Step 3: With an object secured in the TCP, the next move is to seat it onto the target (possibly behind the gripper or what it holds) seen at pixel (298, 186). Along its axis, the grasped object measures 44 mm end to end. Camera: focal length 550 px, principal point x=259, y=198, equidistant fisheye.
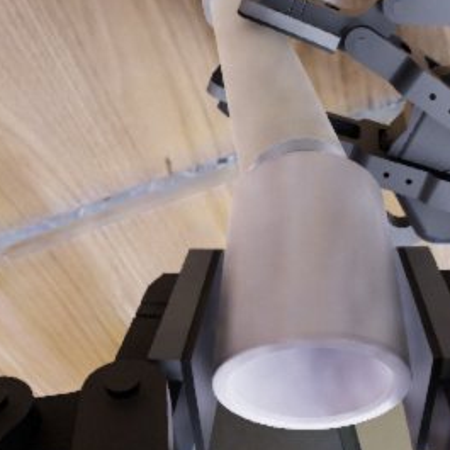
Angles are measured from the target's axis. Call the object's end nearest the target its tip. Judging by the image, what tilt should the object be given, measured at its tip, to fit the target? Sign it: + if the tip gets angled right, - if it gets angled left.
-11°

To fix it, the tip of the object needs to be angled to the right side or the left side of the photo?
It needs to be angled to the left side.

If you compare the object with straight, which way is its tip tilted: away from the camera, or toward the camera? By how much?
Toward the camera, 2 degrees

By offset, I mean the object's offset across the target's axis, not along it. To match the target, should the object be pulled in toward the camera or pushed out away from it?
Pushed out
